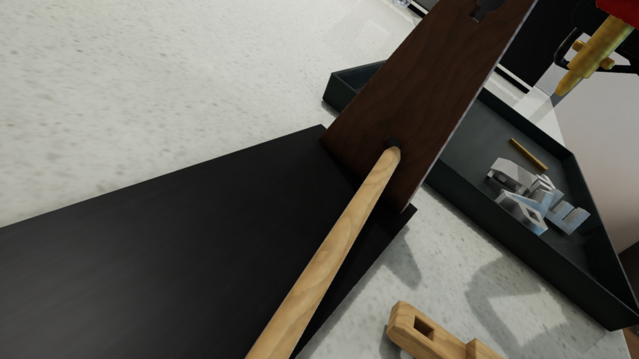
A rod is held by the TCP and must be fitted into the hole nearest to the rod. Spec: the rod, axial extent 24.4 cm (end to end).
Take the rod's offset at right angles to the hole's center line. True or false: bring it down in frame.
False
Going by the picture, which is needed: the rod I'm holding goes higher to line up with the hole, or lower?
higher
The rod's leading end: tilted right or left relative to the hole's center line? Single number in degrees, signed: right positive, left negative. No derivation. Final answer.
-6
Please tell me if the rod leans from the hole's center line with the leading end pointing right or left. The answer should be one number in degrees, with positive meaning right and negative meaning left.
-6
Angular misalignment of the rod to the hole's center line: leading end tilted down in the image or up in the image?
Up
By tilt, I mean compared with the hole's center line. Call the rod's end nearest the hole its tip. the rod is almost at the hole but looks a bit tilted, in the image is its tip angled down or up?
its tip is angled up.
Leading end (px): (394, 151)
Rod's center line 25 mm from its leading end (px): (379, 175)
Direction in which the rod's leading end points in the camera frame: [0.40, -0.45, 0.80]
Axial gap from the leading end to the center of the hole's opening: 3.9 mm
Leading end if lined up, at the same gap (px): (387, 147)
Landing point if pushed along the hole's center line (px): (397, 149)
